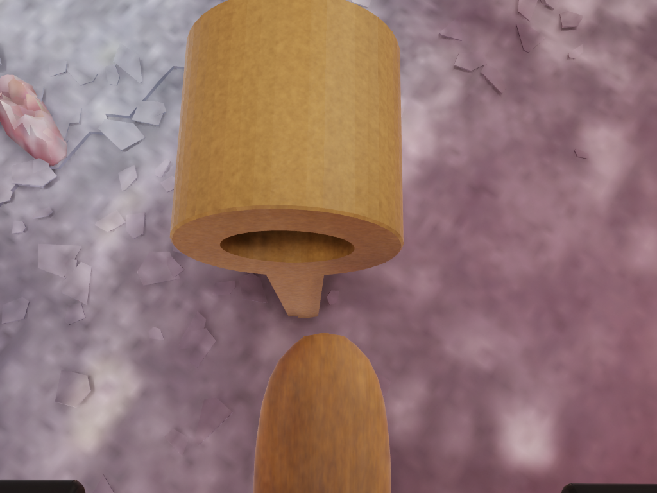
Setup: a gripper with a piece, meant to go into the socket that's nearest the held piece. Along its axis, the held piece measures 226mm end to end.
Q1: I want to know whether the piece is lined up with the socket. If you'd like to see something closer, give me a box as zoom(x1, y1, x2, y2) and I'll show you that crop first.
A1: zoom(140, 103, 530, 493)
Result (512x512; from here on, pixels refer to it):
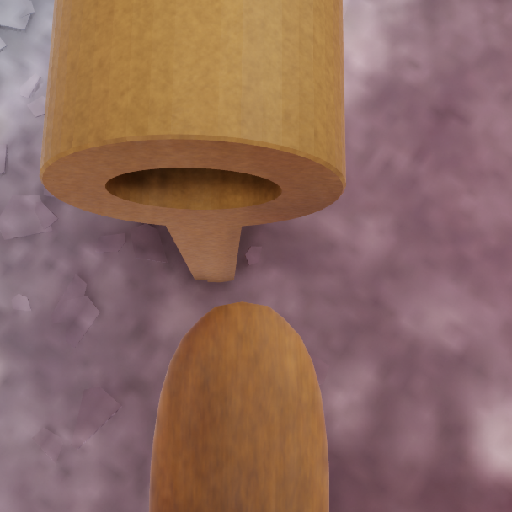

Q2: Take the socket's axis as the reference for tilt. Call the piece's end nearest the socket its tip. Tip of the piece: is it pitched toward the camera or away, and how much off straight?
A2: Toward, 9°

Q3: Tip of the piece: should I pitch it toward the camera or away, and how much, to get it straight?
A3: Away, 9°

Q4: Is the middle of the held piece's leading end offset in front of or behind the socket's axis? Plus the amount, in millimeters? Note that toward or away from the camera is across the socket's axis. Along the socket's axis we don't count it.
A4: 4.1 mm in front

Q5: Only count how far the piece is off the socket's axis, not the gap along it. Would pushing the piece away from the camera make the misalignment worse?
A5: No

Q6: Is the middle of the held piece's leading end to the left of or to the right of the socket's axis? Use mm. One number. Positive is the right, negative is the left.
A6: 8.9

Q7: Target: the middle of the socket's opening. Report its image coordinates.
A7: [193, 190]

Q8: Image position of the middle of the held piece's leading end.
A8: [242, 301]

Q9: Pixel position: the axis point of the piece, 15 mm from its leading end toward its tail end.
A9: [241, 393]

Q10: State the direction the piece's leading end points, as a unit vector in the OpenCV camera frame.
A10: [0.01, -0.99, 0.14]

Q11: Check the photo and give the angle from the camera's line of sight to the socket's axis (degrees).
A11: 73

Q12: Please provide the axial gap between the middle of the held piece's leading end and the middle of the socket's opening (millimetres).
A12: 20.5

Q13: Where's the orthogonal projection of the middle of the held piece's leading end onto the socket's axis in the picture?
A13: [190, 304]

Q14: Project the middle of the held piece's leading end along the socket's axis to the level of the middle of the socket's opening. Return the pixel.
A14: [244, 184]

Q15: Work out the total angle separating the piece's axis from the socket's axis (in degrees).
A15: 9
